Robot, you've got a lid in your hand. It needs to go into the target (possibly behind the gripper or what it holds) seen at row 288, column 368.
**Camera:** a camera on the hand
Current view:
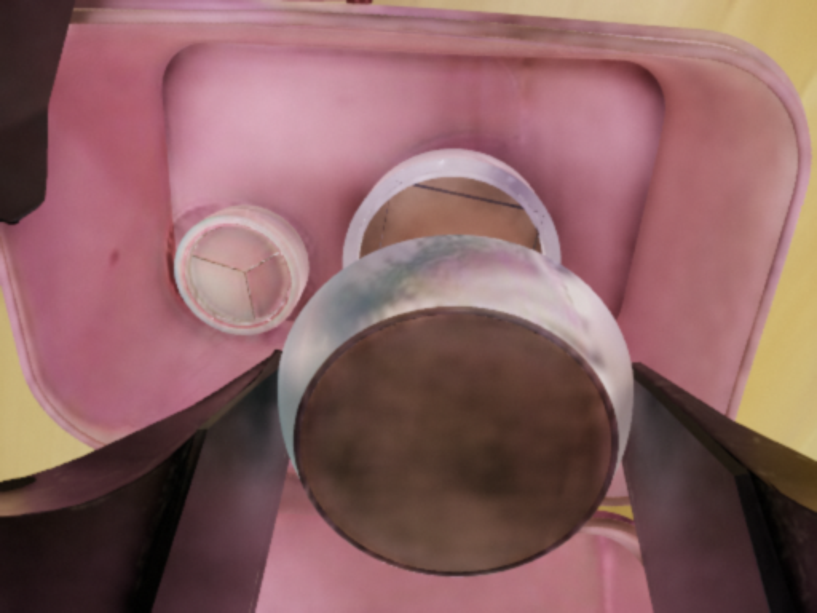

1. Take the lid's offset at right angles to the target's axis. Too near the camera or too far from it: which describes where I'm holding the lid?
Too far from it.

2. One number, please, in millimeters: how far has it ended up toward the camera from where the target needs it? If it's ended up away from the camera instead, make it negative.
-14.1 mm

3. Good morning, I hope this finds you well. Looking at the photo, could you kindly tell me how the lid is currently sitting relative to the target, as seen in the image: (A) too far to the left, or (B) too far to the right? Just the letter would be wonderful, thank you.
B

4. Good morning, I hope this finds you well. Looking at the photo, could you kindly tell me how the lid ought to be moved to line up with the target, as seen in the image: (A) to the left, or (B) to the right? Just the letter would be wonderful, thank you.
A

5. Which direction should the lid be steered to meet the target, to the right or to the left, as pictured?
It should be steered to the left.
